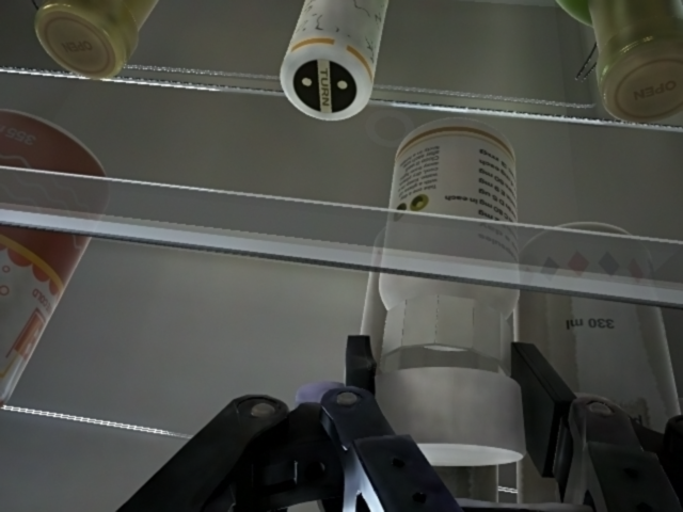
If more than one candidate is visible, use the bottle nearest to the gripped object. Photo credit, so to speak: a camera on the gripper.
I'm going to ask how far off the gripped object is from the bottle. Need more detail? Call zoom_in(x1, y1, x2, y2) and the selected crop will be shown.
zoom_in(300, 250, 560, 510)
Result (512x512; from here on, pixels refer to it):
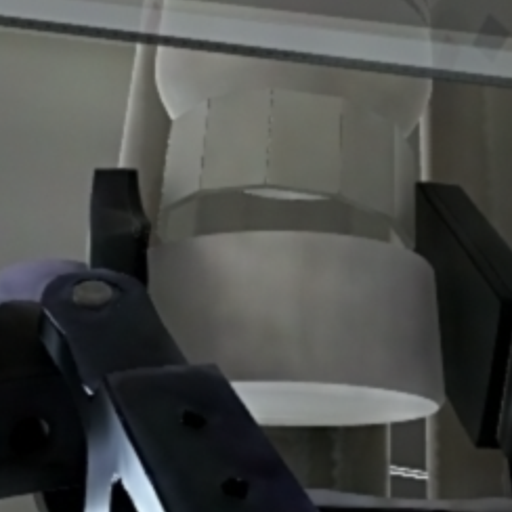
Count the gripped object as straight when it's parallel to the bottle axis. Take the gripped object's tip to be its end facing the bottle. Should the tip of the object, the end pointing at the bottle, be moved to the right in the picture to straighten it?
Yes
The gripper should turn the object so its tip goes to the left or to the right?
So the tip goes to the right.
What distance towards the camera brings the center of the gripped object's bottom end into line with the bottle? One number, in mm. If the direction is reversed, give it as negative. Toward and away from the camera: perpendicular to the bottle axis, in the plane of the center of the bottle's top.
-0.1
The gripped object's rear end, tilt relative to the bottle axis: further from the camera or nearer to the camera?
Further
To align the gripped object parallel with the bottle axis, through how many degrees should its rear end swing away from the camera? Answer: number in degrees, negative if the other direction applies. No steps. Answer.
-6
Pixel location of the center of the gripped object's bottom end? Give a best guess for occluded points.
(276, 273)
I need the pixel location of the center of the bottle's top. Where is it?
(281, 241)
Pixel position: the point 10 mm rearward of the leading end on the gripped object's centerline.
(279, 342)
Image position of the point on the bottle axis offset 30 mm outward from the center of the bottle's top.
(268, 451)
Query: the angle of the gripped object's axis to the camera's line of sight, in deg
76
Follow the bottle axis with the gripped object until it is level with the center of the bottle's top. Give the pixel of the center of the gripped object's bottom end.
(278, 241)
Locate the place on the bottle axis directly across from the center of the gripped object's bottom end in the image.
(279, 273)
